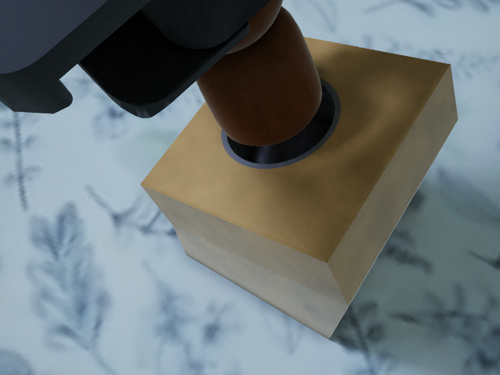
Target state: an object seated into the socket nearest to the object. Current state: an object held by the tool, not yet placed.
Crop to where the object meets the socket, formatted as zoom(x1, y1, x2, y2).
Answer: zoom(140, 0, 360, 220)
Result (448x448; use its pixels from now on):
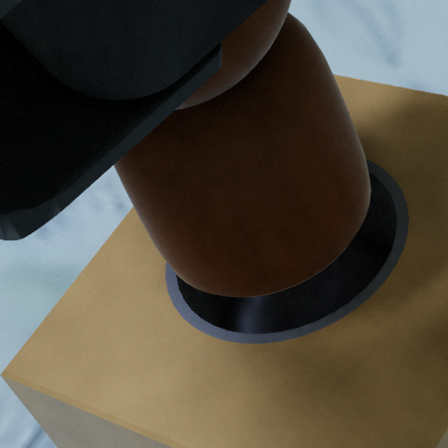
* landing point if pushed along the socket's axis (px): [276, 236]
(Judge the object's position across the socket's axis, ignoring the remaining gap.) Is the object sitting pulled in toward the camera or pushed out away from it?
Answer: Pushed out away from the camera, 2 mm.
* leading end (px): [269, 221]
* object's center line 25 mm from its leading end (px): [209, 91]
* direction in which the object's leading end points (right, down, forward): [0.34, 0.58, 0.74]
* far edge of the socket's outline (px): [252, 173]
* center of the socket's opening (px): [283, 242]
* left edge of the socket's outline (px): [179, 290]
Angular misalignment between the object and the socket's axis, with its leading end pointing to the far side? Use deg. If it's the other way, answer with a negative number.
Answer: 0
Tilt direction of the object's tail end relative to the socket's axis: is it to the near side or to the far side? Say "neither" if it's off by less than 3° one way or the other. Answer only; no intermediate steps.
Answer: neither
